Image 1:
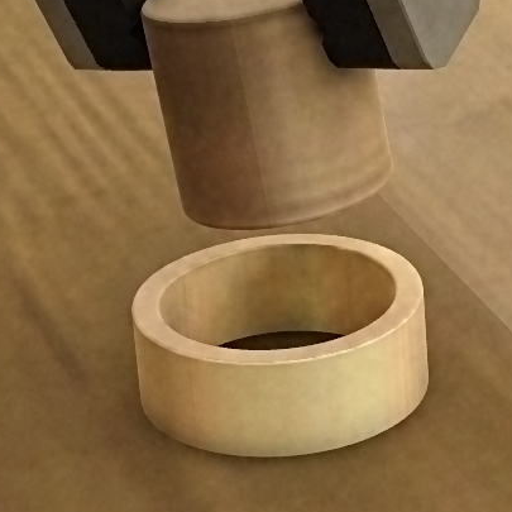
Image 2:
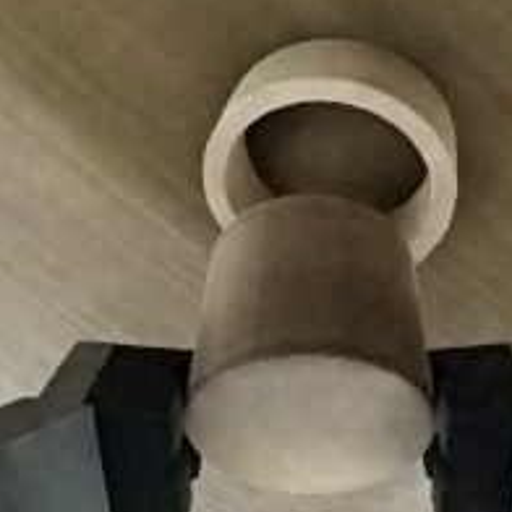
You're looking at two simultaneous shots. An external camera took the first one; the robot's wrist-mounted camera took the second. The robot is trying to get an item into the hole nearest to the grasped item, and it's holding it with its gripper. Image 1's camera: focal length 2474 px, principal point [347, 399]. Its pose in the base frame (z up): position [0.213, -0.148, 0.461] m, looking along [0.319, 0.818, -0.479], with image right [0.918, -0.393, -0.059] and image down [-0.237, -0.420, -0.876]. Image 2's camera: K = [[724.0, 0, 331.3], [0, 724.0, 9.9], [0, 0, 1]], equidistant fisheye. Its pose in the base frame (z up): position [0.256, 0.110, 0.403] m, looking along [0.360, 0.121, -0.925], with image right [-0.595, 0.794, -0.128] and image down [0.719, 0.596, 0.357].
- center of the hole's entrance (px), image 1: [277, 295]
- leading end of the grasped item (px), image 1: [288, 192]
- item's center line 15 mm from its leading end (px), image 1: [268, 87]
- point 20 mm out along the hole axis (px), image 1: [266, 161]
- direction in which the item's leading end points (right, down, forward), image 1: [0.17, 0.90, 0.40]
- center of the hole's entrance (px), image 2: [327, 193]
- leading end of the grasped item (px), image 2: [312, 271]
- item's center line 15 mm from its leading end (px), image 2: [311, 348]
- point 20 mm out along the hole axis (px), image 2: [307, 278]
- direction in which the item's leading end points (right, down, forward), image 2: [-0.01, -0.37, 0.93]
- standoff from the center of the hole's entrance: 13.8 mm
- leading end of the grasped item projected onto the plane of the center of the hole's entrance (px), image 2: [325, 214]
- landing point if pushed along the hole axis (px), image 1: [295, 283]

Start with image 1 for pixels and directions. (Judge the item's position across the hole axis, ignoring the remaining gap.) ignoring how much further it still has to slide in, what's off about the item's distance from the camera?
it's too far

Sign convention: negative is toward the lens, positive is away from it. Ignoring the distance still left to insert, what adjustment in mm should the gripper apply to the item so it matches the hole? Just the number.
-3.3

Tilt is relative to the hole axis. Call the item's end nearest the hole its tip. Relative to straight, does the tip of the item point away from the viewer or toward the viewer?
toward

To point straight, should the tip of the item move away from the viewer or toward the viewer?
away

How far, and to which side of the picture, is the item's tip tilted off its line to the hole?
6.4° to the right

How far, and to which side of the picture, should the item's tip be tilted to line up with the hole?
6.4° to the left
